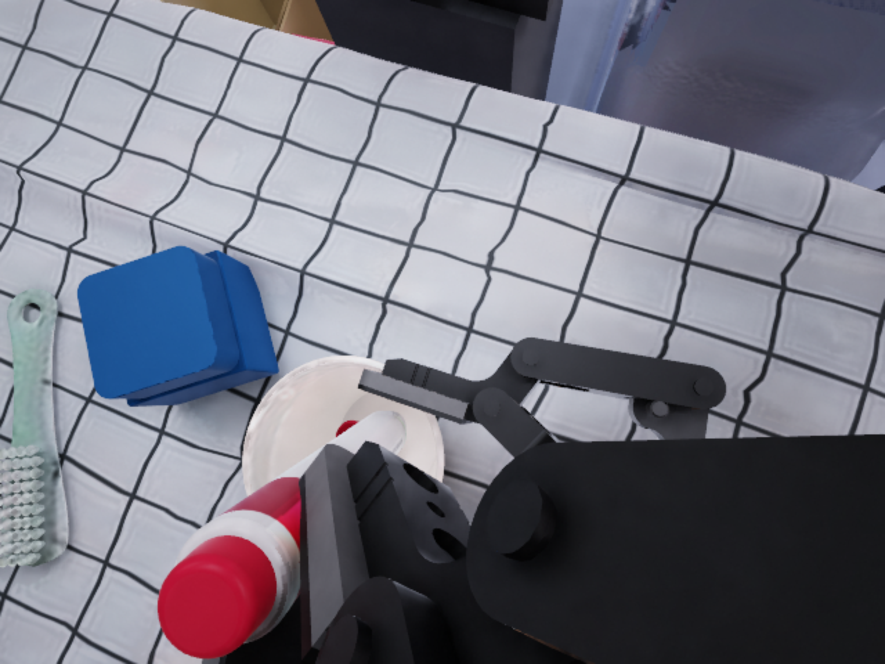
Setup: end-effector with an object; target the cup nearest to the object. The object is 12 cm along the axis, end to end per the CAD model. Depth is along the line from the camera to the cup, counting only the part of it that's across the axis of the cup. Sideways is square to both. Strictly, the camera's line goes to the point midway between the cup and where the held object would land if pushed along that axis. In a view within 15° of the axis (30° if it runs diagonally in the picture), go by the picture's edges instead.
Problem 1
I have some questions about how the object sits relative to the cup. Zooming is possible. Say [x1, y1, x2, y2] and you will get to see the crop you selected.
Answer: [110, 100, 600, 590]
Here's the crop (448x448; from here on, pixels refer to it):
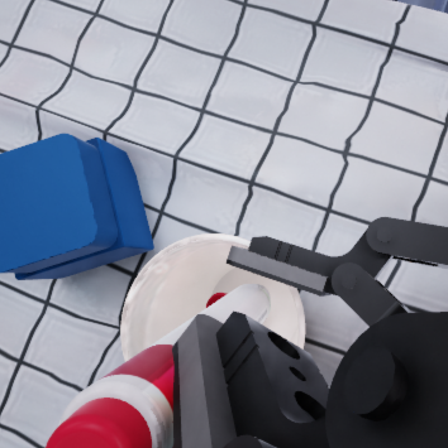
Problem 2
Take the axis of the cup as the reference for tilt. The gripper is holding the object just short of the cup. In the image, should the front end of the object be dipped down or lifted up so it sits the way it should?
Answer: down
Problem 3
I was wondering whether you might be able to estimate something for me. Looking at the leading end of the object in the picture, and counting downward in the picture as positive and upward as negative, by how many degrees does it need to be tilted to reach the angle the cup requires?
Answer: +6°
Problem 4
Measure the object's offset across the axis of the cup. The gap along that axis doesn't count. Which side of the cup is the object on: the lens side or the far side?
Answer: the lens side
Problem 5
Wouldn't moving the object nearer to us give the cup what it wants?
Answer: No
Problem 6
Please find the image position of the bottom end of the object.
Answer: (256, 298)
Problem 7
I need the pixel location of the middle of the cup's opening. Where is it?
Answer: (210, 327)
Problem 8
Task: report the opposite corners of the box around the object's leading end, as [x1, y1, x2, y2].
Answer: [241, 283, 270, 313]
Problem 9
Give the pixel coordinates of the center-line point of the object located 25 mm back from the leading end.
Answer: (243, 311)
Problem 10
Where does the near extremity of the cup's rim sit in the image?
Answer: (292, 295)
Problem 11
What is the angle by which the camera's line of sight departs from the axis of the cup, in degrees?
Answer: 19°
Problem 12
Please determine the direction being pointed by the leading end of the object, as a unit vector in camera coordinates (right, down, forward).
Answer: [0.06, 0.03, 1.00]
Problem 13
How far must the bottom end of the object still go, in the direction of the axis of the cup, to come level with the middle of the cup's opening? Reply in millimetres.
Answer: 4.7 mm
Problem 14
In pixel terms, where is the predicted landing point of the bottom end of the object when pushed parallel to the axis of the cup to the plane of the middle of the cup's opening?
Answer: (258, 297)
